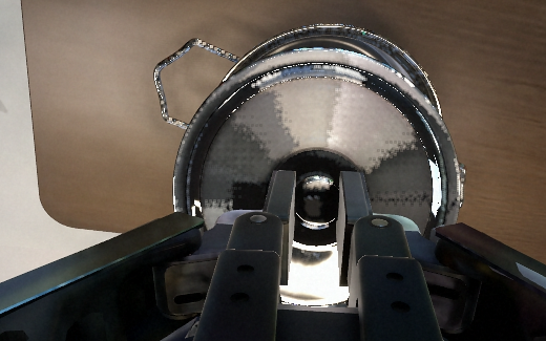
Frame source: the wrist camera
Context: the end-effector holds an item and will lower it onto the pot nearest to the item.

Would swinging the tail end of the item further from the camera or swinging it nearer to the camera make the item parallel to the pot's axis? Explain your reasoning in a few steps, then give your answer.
Leading end at [316, 196]
10 mm back along its center line: [317, 202]
If it were straight, that would be at [318, 211]
The difference has a component of 8.4 px nearer to the camera
At about 2.62 px/mm, that's 8.4 / 2.62 = 3.2 mm
Its tail end leans asin(3.2 / 10) = 19° that way, so its leading end points further from the camera
=> further
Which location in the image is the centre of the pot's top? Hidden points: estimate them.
[324, 150]
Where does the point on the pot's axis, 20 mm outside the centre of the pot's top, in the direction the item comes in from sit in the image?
[330, 171]
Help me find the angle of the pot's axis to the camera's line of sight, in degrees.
24 degrees
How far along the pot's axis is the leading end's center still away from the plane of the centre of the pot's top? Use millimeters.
38.3 mm
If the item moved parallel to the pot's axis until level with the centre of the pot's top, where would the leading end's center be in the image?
[307, 152]
